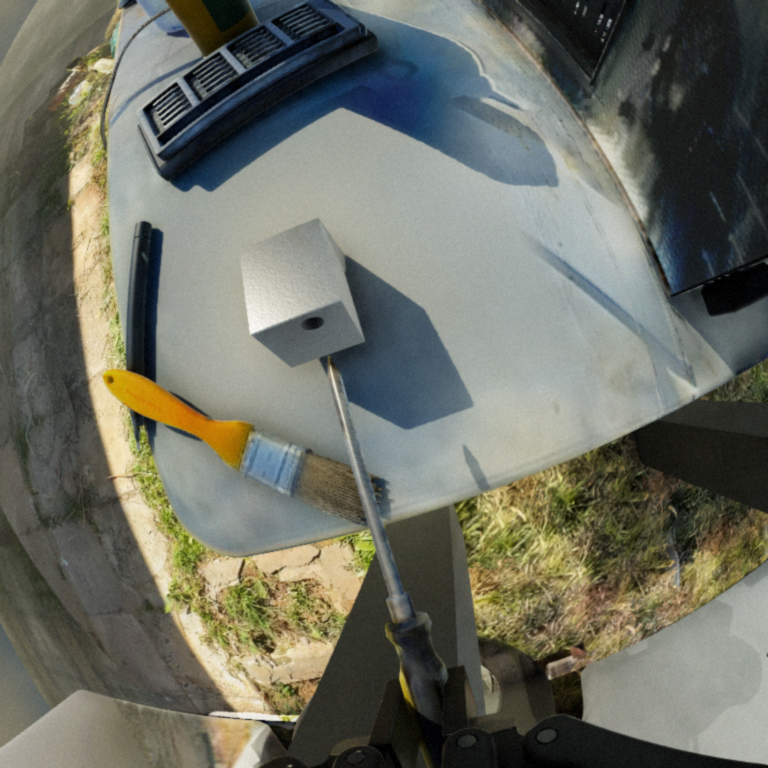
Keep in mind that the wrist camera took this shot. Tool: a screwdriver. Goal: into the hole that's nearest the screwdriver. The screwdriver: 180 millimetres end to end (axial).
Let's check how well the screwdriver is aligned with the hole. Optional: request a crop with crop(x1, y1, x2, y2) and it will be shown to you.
crop(210, 290, 370, 450)
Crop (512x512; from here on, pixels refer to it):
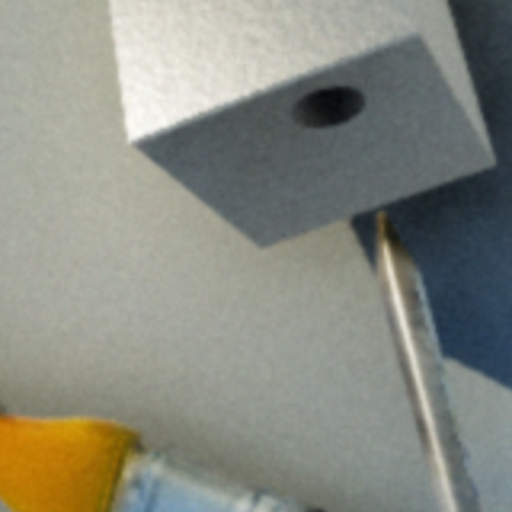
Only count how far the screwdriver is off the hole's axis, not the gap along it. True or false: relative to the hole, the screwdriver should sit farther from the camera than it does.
True
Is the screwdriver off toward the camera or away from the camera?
toward the camera
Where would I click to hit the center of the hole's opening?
(328, 108)
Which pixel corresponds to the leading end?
(381, 213)
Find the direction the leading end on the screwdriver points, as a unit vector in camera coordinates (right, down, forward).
[-0.27, -0.92, 0.30]
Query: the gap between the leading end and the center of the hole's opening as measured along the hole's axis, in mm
16.3 mm
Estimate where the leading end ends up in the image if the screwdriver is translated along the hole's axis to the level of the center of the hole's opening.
(350, 89)
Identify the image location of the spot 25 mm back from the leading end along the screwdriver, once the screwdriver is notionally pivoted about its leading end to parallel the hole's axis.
(438, 426)
